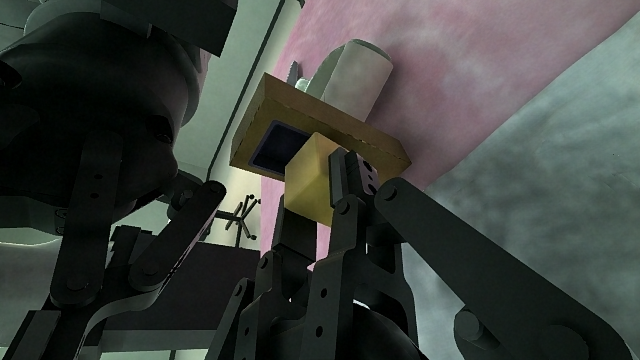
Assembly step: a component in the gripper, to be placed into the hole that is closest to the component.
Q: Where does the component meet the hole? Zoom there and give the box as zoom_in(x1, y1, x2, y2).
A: zoom_in(210, 10, 440, 240)
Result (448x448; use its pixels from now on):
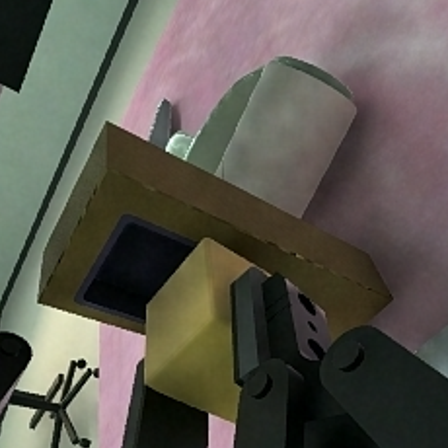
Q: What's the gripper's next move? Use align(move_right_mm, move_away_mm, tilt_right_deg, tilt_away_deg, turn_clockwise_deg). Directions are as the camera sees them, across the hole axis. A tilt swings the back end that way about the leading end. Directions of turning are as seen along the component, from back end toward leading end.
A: align(-18.2, -4.1, 5, 4, -4)
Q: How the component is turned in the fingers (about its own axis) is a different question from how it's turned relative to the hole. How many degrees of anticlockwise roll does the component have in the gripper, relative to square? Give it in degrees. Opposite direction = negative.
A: +7
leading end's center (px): x=217, y=295
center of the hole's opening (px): x=154, y=281
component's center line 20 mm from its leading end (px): x=221, y=341
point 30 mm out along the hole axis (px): x=162, y=356
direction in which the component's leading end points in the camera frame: [-0.05, -0.69, 0.72]
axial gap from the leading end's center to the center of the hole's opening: 6 mm
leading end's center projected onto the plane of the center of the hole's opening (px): x=214, y=281
